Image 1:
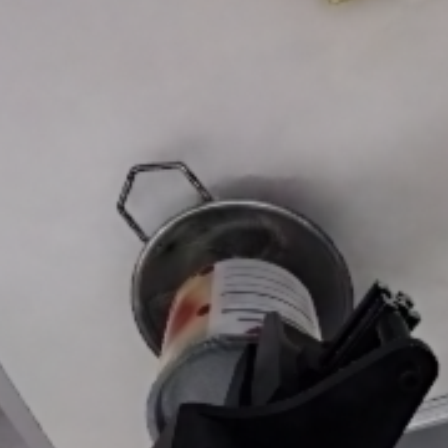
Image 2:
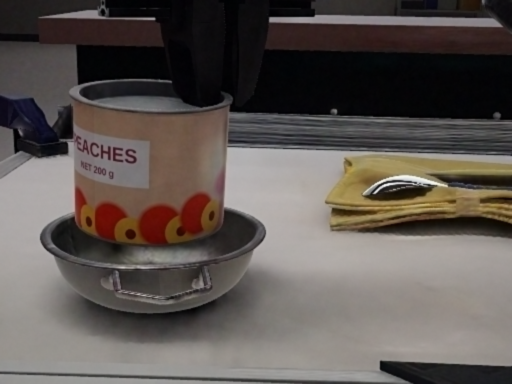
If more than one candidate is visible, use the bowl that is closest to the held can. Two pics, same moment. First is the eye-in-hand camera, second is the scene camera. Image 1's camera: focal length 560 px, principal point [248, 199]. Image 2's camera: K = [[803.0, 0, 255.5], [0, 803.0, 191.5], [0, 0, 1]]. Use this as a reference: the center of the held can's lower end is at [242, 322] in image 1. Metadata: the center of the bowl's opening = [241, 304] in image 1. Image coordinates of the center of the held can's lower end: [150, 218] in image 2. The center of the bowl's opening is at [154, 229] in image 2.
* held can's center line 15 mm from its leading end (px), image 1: [242, 343]
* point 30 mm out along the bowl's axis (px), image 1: [236, 344]
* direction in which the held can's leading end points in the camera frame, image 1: [-0.01, -0.38, 0.93]
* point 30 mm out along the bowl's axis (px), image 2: [153, 163]
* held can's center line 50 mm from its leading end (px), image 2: [152, 106]
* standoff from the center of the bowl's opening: 6.4 mm
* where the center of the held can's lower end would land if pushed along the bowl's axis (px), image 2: [150, 232]
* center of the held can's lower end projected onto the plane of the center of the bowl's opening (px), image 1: [243, 314]

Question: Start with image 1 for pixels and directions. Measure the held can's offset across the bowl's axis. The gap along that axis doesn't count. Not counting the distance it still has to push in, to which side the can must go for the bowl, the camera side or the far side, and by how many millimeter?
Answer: To the camera side, 5.0 mm.

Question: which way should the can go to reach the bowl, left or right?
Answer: left

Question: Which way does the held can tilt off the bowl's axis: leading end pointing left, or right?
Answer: left

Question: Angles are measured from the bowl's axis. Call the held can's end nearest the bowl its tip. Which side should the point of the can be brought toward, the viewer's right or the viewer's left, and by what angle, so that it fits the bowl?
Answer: The viewer's right, 4°

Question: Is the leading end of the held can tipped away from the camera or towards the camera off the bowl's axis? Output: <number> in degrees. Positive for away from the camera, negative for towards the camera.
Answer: -1

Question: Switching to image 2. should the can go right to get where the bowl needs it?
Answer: yes

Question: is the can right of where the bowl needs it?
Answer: no

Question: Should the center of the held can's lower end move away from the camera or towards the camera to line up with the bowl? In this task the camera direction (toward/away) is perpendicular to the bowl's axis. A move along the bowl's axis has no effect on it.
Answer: away

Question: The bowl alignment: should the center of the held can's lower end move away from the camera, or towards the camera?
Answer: away
